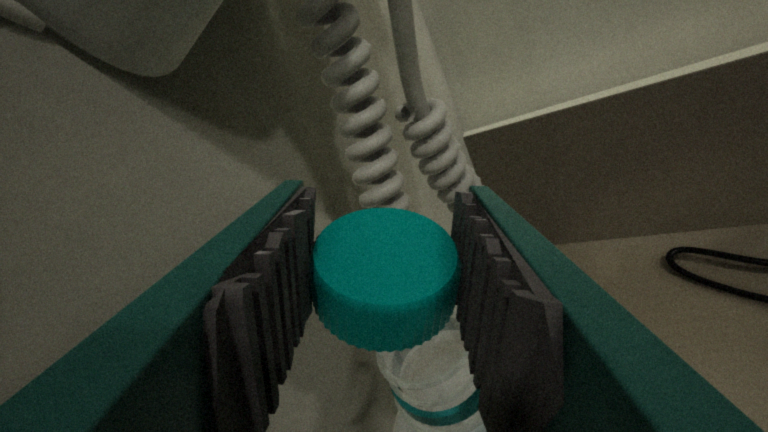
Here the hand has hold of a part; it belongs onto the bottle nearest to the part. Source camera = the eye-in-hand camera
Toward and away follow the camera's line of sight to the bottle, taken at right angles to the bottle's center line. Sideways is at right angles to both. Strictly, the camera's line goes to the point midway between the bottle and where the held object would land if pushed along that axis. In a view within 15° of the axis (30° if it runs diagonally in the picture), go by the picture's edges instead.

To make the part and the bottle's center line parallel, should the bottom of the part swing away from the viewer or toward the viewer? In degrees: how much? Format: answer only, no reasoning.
15° toward
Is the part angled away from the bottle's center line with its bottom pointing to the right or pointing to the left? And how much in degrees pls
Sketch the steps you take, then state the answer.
Bottom at [384, 288]
10 mm back along its center line: [385, 255]
If it were straight, that would be at [364, 255]
The difference has a component of 18.3 px to the right
At about 4.77 px/mm, that's 18.3 / 4.77 = 3.8 mm
Its tail end leans asin(3.8 / 10) = 22° that way, so its bottom points to the left
So: 22° left
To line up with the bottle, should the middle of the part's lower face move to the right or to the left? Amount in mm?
2.0 mm right
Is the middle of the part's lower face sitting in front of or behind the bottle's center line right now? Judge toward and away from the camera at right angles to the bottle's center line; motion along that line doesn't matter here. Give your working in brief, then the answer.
Bottom at [384, 288], bottle at [422, 336]
Gap along the axis ≈ 21.9 mm
Pushed straight on, it lands at [420, 347]
Its miss has a component of 7.9 px toward the viewer
Scale that way ≈ 3.04 px/mm
Offset = 7.9 / 3.04 = 2.6 mm
So: In front
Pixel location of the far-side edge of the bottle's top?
[403, 305]
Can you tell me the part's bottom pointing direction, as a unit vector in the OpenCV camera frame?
[-0.03, 0.81, 0.59]
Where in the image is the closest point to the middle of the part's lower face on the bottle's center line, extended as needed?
[387, 277]
